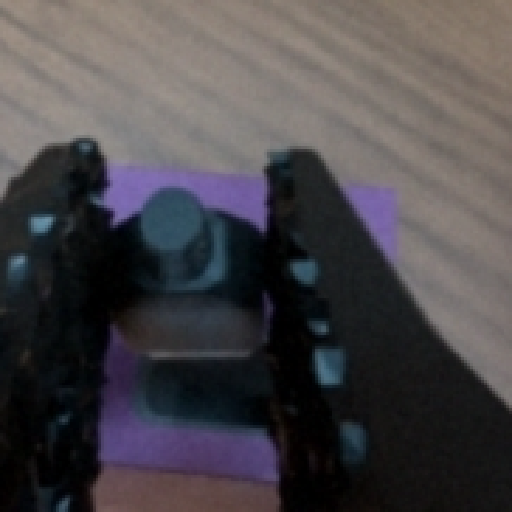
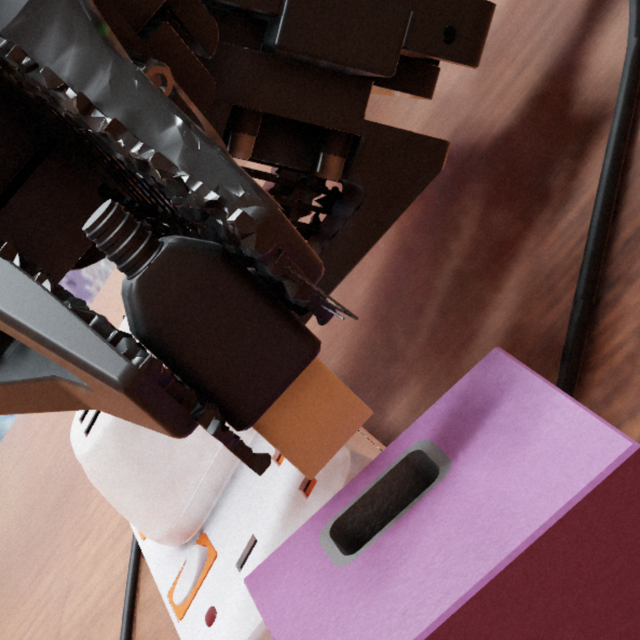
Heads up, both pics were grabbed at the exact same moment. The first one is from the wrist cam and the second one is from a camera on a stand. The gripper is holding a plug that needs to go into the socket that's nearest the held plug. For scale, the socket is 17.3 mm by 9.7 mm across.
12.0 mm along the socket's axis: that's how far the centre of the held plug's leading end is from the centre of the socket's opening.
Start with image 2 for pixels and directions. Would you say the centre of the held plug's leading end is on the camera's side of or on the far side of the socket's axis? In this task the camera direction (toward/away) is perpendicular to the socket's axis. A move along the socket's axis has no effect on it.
camera's side
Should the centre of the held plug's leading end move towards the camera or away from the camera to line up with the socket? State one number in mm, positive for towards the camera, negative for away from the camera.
-1
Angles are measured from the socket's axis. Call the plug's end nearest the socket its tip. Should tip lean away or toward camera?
away
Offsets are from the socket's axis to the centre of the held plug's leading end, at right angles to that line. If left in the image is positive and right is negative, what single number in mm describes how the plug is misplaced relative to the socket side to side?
-1 mm
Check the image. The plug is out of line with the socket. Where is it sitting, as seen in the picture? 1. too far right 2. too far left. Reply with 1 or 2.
1
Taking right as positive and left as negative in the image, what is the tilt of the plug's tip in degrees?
2°
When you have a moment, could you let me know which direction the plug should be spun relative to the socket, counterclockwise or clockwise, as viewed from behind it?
Clockwise
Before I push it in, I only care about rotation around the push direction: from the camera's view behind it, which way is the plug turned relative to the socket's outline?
Counterclockwise
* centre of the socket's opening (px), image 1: (216, 378)
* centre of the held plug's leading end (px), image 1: (201, 336)
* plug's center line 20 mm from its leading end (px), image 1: (189, 292)
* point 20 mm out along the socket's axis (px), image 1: (204, 327)
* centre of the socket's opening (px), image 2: (383, 501)
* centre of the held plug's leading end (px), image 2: (336, 442)
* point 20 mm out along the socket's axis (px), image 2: (288, 406)
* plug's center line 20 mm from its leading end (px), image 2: (230, 341)
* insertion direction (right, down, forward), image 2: [0.68, 0.65, 0.35]
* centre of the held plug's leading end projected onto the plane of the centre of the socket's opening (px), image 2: (392, 499)
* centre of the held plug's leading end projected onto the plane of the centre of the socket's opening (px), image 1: (208, 366)
